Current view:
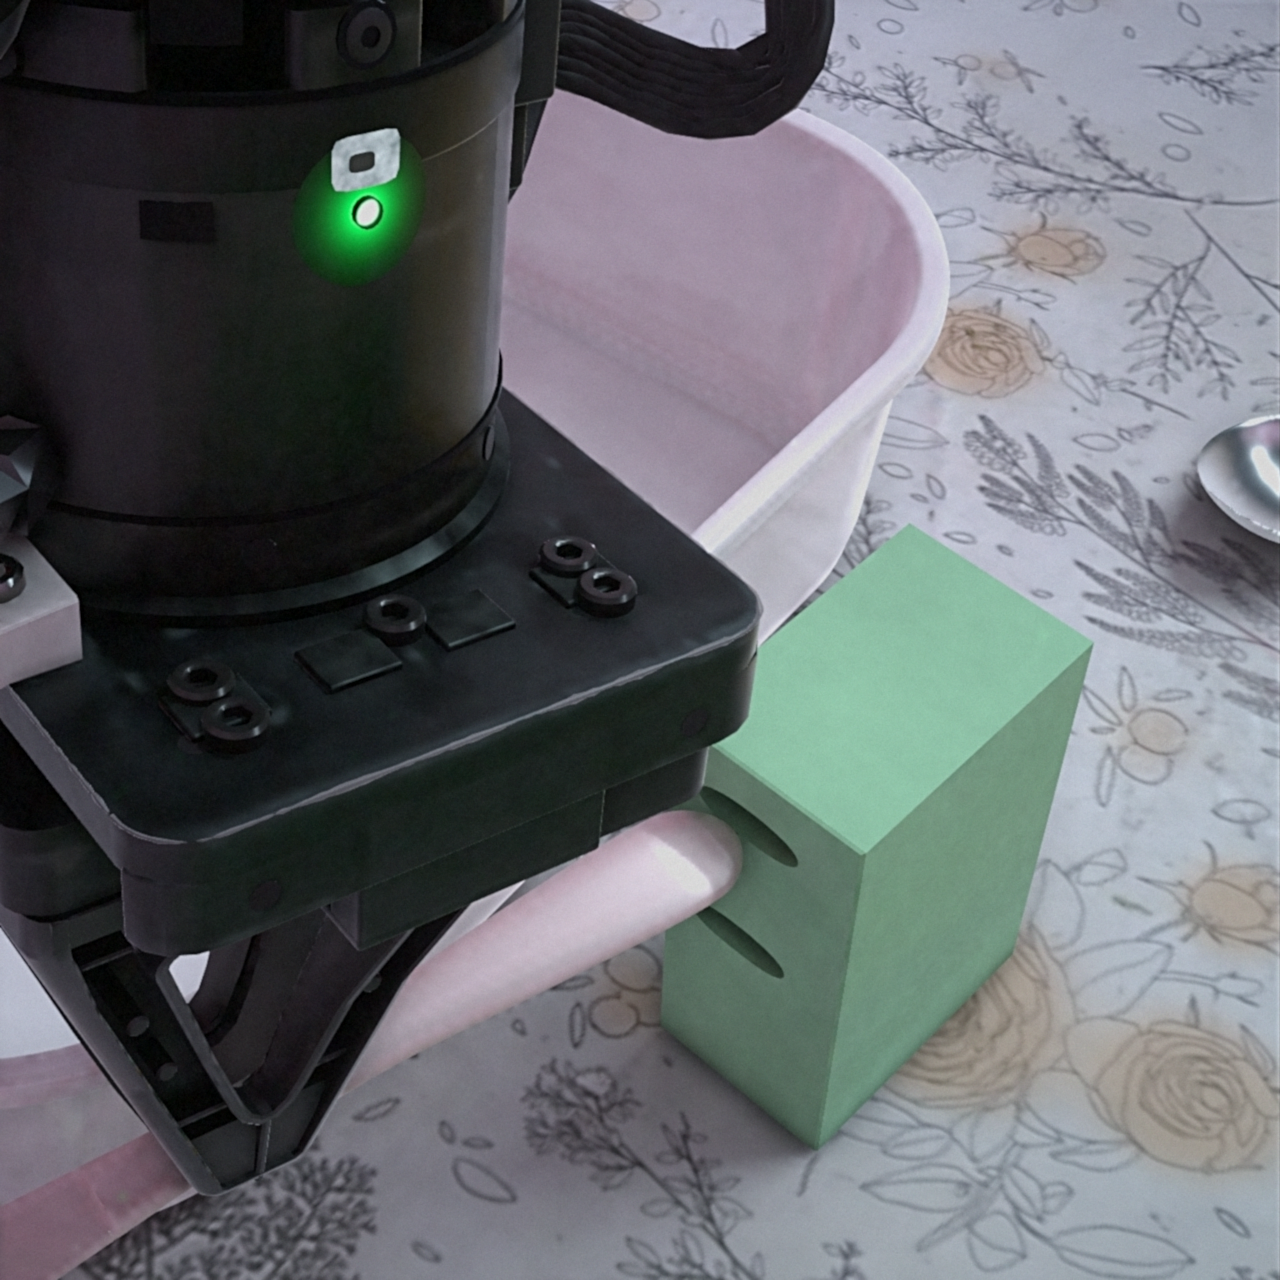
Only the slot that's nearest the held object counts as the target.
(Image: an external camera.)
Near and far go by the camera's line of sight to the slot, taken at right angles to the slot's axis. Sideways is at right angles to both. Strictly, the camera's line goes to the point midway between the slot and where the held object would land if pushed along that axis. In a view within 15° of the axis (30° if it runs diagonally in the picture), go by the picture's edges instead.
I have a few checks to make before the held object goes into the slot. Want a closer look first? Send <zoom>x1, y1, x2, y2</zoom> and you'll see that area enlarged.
<zoom>350, 590, 930, 1170</zoom>
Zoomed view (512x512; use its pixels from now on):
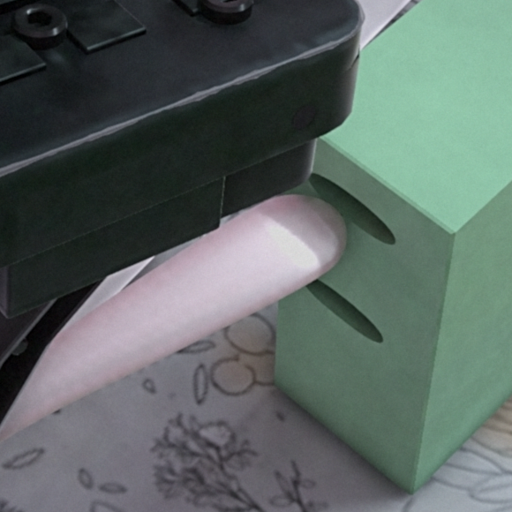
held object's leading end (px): (337, 211)
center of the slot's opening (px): (351, 208)
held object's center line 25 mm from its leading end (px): (207, 288)
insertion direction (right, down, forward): [0.68, -0.54, 0.49]
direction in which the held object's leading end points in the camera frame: [0.81, -0.43, 0.40]
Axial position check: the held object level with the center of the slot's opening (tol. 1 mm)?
yes
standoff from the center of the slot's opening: 0 mm
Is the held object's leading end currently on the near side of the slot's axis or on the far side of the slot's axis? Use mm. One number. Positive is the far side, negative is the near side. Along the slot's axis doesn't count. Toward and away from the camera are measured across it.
3
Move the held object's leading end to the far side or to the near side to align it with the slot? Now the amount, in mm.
3 mm to the near side
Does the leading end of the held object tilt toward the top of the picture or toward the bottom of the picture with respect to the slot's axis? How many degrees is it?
10° down
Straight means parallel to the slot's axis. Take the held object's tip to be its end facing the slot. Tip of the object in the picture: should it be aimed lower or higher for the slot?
higher
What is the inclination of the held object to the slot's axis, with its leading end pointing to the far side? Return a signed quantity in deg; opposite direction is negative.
-4
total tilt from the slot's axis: 11°
